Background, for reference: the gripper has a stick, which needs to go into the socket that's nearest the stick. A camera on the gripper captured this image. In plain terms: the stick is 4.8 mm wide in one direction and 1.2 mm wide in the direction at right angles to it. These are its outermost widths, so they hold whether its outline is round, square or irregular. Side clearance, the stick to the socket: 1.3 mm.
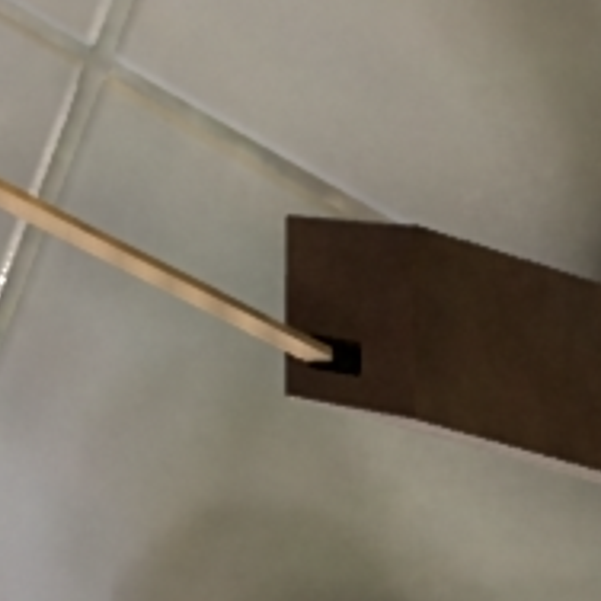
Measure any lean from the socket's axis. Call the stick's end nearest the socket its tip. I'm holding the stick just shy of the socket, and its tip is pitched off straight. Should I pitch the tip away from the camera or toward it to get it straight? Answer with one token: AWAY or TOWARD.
AWAY
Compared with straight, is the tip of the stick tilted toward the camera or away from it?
The tip is tilted 2° toward the camera.
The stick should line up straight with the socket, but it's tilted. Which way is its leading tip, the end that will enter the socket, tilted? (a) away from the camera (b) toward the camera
b
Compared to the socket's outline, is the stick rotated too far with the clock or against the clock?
against
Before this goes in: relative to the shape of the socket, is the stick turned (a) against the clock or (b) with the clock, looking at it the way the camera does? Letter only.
a
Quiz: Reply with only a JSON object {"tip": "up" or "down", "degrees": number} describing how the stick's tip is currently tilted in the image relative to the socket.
{"tip": "down", "degrees": 9}
